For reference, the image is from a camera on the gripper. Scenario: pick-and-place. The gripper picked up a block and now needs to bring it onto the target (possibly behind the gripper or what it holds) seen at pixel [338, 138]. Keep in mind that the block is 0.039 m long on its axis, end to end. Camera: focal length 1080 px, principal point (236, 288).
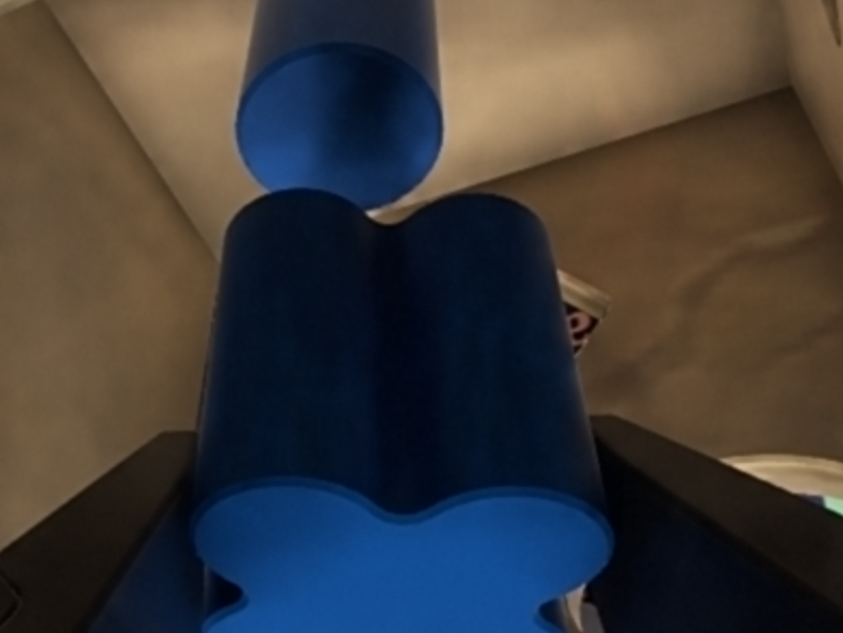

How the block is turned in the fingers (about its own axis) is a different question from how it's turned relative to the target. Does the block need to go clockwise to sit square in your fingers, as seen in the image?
No
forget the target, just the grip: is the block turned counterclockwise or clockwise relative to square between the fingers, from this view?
clockwise
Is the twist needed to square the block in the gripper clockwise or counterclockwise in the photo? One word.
counterclockwise
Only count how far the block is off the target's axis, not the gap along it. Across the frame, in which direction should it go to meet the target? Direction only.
left
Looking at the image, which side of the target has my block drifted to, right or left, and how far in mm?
Right, 6 mm
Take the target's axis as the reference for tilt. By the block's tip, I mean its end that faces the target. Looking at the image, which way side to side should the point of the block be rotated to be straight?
Right
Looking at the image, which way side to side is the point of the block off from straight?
Left
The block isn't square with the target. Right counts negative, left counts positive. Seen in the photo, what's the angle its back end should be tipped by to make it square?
2°
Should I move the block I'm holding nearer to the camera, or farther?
I should move it nearer.
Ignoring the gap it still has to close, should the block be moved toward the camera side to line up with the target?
Yes
